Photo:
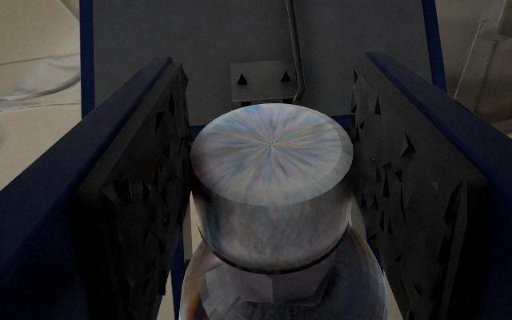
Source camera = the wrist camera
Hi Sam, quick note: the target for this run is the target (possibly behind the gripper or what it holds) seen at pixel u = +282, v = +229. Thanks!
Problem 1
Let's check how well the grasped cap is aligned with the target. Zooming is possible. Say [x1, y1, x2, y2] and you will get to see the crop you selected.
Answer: [180, 70, 430, 320]
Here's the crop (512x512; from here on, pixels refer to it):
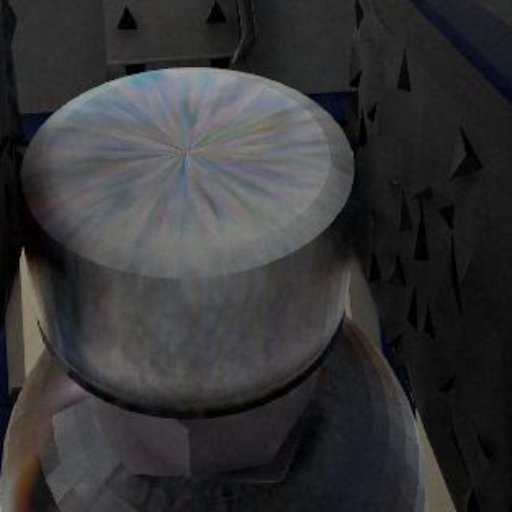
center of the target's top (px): [209, 327]
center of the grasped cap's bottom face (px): [189, 290]
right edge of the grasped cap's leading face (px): [344, 288]
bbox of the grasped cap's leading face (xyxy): [37, 190, 344, 419]
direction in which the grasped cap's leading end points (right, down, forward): [0.05, 0.76, 0.64]
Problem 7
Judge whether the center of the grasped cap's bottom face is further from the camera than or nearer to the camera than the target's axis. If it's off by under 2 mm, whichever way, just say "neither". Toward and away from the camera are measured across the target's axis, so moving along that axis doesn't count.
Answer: nearer
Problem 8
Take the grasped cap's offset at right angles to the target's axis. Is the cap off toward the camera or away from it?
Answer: toward
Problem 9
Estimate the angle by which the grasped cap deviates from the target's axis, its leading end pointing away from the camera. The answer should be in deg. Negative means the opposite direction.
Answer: -11
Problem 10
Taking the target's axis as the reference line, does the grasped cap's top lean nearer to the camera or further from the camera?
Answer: further
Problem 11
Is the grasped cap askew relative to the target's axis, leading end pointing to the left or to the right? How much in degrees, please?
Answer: 1° right
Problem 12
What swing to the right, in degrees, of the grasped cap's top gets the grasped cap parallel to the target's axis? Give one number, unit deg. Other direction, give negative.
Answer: 1
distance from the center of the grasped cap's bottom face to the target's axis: 6.5 mm
